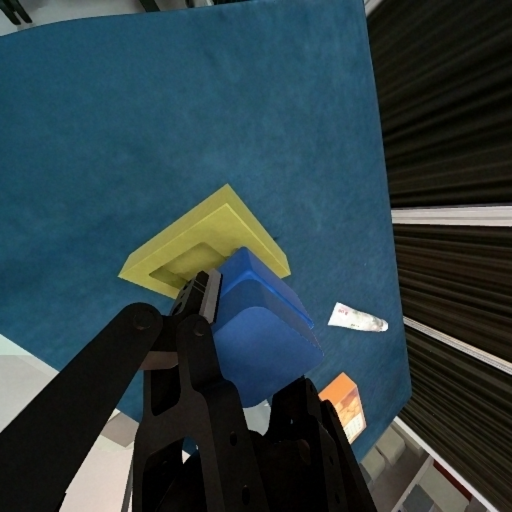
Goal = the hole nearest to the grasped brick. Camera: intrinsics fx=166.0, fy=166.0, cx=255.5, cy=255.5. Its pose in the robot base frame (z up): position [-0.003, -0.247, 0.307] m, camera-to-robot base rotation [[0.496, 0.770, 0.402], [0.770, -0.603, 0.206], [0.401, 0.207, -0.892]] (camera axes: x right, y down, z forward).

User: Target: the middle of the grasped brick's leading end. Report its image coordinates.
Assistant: [242, 298]
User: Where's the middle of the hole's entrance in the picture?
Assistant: [204, 277]
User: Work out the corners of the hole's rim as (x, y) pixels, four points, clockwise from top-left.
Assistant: [146, 275], [203, 240], [254, 279], [204, 301]
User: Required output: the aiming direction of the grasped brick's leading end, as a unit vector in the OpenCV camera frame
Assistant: [-0.16, -0.43, 0.89]
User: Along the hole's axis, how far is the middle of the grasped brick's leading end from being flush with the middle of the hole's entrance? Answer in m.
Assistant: 0.0277 m
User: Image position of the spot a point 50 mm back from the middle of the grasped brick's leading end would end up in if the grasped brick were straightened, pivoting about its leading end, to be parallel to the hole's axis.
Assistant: [245, 377]
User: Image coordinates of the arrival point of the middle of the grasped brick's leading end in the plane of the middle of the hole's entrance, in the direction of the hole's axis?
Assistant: [241, 269]
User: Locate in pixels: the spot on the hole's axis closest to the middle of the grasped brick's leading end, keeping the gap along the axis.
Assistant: [200, 306]
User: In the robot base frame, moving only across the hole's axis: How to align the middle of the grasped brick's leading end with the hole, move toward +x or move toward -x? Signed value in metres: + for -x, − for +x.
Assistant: 0.0094
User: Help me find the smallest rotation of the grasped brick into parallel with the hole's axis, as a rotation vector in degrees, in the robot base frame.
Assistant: [14, 18, 5]
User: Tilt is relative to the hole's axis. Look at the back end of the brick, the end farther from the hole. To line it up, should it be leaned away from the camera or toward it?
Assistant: Away
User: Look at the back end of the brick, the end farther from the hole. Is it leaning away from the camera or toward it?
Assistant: Toward it
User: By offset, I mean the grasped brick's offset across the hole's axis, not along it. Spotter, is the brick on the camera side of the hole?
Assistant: Yes
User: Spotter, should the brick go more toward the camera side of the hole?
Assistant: No
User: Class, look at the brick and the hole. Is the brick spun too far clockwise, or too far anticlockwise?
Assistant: anticlockwise
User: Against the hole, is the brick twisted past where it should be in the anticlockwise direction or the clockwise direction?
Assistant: anticlockwise
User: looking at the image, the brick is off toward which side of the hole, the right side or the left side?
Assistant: the right side
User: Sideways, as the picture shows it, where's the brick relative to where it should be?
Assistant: Too far right
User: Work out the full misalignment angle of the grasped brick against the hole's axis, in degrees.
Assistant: 23 deg
